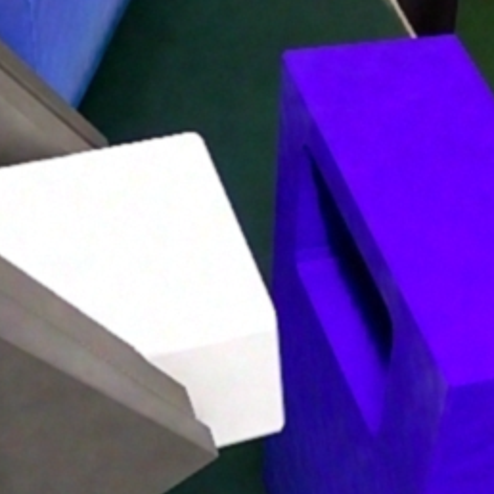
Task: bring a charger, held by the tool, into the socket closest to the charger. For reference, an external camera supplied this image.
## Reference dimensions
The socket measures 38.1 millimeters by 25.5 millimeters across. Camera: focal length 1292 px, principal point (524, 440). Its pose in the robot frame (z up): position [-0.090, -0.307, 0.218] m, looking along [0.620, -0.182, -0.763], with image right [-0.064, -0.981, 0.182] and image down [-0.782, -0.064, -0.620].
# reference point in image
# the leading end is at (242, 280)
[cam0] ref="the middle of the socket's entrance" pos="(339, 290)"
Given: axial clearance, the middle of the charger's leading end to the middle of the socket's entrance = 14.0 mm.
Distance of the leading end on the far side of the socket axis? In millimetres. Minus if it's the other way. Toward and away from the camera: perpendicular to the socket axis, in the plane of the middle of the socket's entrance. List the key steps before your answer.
Leading end at (242, 280), socket at (339, 290)
Gap along the axis ≈ 14.0 mm
Pushed straight in, it lands at (339, 263)
Its miss has a component of 5.0 px nearer to the camera
Scale that way ≈ 1.98 px/mm
Offset = 5.0 / 1.98 = 2.5 mm
Final answer: -2.5

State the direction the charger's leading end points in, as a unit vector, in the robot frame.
[0.34, -0.94, 0.09]

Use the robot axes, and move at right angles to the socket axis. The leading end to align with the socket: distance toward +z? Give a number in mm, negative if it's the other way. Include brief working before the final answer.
Move toward the bottom of the picture ≈ 3.7 mm, along [-0.68, -0.25, -0.69]
Move further from the camera ≈ 2.5 mm, along [0.64, 0.24, -0.73]
z: 3.7 × -0.69 + 2.5 × -0.73 = -4.4 mm
Final answer: -4.4

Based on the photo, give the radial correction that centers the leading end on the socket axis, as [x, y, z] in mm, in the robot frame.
[-0.9, -0.3, -4.4]

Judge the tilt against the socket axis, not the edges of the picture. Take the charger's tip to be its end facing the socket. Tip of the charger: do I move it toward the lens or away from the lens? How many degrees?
Away from the lens, 4°

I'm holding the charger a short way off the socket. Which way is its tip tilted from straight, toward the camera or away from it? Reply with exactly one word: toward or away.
toward

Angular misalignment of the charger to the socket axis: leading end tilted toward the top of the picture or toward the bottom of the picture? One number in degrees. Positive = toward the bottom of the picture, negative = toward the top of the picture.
-3

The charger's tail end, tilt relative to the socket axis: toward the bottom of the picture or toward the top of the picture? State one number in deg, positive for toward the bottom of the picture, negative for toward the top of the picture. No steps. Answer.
3
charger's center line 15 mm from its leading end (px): (131, 305)
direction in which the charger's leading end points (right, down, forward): [0.91, -0.26, 0.31]
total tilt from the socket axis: 5 deg
